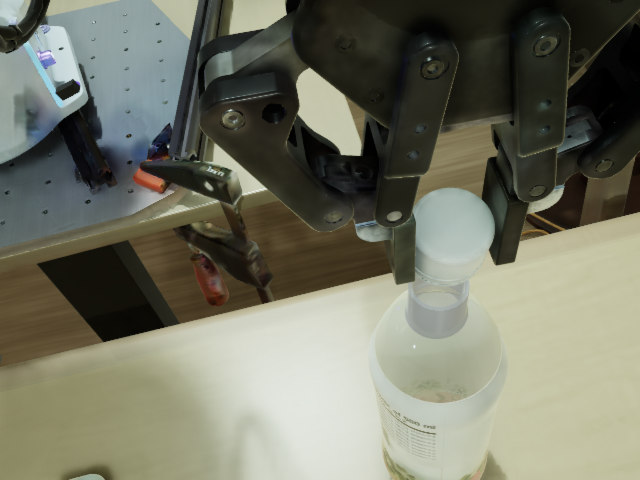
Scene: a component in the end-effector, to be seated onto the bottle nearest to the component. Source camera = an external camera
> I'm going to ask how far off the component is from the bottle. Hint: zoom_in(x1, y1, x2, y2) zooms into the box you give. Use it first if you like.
zoom_in(350, 180, 540, 370)
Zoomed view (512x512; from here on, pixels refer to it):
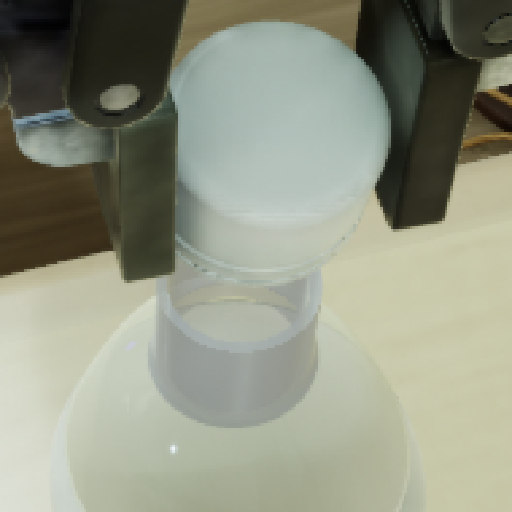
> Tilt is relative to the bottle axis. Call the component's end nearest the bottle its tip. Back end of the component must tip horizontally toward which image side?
Left
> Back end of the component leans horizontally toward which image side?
Right
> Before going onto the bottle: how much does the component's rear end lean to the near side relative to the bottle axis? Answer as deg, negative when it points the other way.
15
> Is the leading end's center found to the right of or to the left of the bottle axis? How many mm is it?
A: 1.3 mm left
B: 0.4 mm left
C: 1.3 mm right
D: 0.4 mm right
C
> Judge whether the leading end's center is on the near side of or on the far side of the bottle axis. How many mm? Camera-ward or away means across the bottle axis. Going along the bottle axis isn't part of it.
Far side, 1.8 mm
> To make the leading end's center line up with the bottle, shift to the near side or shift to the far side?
Near side
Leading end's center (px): [251, 183]
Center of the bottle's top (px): [239, 281]
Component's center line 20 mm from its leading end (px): [266, 125]
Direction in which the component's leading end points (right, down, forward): [0.09, 0.39, 0.92]
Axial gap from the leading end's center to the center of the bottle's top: 22.2 mm
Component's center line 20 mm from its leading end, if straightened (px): [255, 91]
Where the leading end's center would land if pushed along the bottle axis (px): [248, 271]
